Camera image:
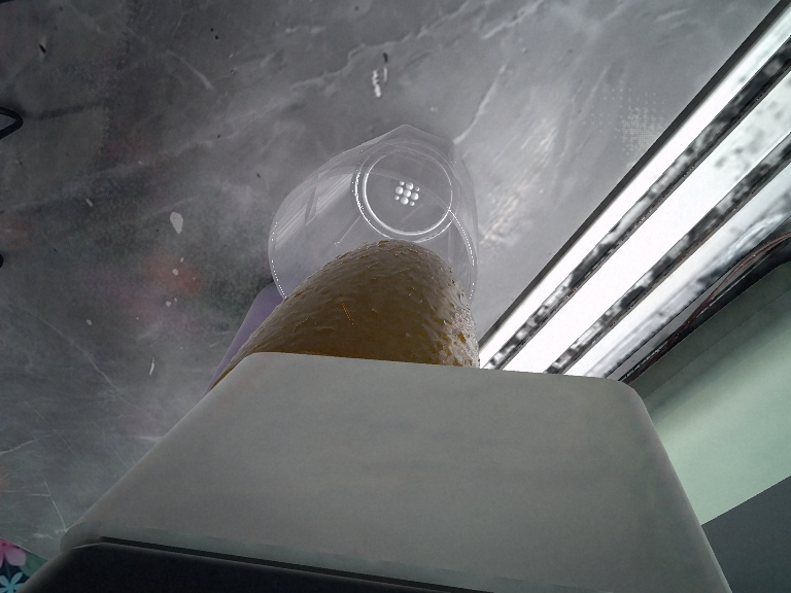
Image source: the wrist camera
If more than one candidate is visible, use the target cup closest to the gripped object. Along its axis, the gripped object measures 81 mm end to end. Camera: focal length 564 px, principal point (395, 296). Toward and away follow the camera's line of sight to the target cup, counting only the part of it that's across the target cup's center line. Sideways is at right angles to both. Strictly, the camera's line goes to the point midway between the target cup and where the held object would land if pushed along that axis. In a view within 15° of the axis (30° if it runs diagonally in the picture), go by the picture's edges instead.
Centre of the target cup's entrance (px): (369, 270)
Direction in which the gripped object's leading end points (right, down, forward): [0.21, -0.54, 0.81]
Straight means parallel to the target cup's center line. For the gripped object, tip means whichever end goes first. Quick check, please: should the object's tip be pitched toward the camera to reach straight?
No
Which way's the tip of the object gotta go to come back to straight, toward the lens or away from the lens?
Away
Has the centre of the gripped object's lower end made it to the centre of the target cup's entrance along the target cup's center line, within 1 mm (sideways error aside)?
No
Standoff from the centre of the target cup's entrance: 9 mm
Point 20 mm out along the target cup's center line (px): (355, 297)
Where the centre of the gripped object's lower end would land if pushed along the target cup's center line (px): (403, 282)
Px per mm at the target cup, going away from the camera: 2.2
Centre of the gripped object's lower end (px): (399, 294)
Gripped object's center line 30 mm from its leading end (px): (380, 343)
